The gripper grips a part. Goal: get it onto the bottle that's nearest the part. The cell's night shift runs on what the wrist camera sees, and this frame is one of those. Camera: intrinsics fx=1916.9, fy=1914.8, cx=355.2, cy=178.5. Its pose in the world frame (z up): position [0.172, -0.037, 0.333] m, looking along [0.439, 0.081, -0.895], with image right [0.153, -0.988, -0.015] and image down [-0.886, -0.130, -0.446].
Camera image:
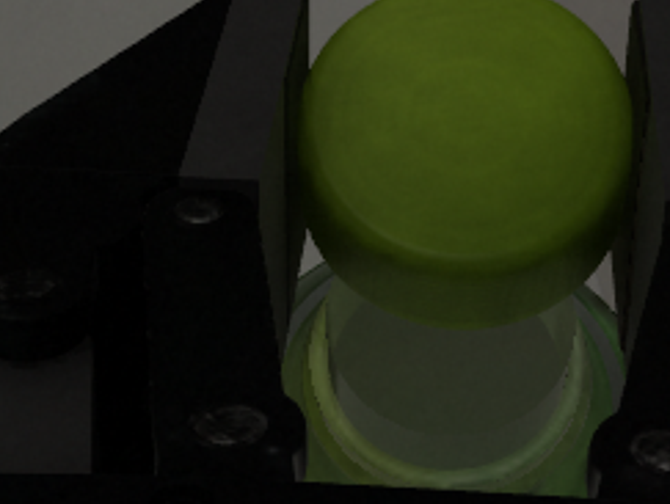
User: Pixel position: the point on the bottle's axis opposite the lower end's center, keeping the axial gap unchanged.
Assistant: [458, 212]
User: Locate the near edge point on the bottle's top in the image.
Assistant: [441, 437]
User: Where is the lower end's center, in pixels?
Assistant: [462, 177]
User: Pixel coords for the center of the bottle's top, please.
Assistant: [450, 317]
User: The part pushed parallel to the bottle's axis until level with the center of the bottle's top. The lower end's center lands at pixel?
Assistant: [453, 285]
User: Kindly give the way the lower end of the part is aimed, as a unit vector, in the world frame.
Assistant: [0.02, -0.01, -1.00]
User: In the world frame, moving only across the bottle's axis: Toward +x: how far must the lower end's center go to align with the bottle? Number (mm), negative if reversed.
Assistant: -4
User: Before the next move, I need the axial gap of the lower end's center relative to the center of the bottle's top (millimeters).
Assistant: 25
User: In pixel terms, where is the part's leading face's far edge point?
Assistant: [473, 35]
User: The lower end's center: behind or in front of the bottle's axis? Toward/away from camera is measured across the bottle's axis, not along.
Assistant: behind
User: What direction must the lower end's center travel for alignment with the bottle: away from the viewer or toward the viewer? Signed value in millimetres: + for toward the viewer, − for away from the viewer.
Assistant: 4
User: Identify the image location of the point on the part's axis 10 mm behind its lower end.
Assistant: [465, 127]
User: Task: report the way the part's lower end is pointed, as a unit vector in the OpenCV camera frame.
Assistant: [0.03, 0.43, 0.90]
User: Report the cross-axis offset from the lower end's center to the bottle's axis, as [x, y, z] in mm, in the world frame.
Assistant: [-3.5, -0.1, 0.0]
